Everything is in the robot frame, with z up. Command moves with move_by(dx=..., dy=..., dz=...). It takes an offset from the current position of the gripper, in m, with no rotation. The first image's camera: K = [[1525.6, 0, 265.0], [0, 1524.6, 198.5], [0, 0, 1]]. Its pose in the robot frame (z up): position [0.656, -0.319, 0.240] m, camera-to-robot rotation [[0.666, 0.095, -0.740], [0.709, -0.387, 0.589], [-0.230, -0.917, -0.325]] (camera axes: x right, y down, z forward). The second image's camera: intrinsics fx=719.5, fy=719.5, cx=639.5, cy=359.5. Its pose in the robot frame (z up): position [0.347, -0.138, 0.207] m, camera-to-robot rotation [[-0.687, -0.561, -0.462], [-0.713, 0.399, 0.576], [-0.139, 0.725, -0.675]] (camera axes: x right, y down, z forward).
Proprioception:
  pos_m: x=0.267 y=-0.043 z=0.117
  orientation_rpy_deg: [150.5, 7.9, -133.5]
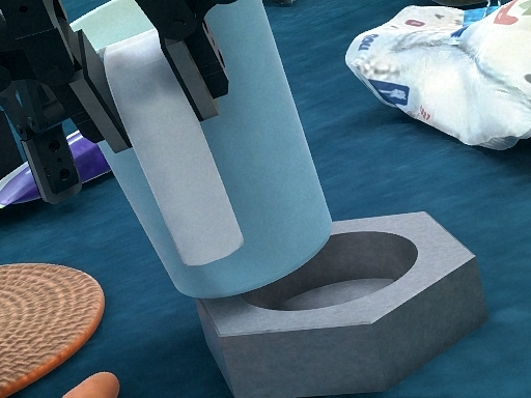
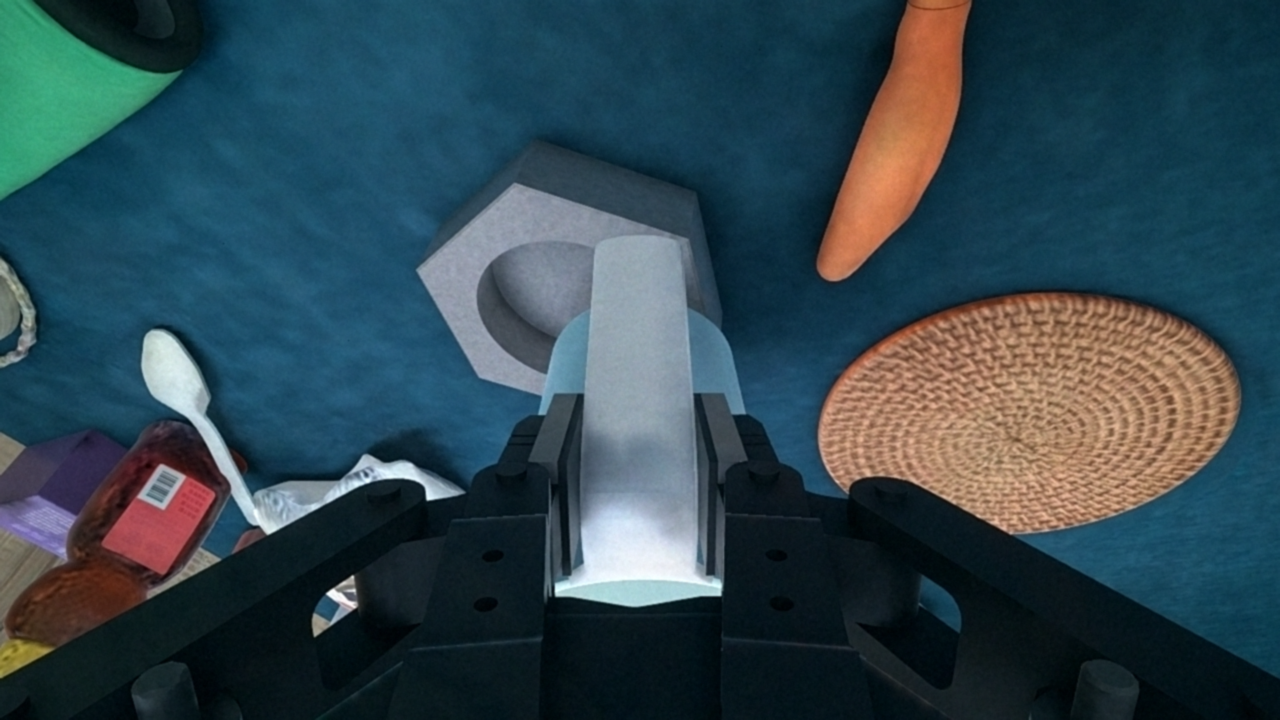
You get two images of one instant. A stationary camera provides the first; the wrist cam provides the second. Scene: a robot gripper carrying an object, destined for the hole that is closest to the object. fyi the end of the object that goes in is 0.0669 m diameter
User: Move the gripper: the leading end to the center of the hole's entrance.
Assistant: move_by(dx=0.027, dy=0.010, dz=-0.006)
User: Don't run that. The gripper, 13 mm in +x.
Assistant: move_by(dx=0.013, dy=0.000, dz=0.000)
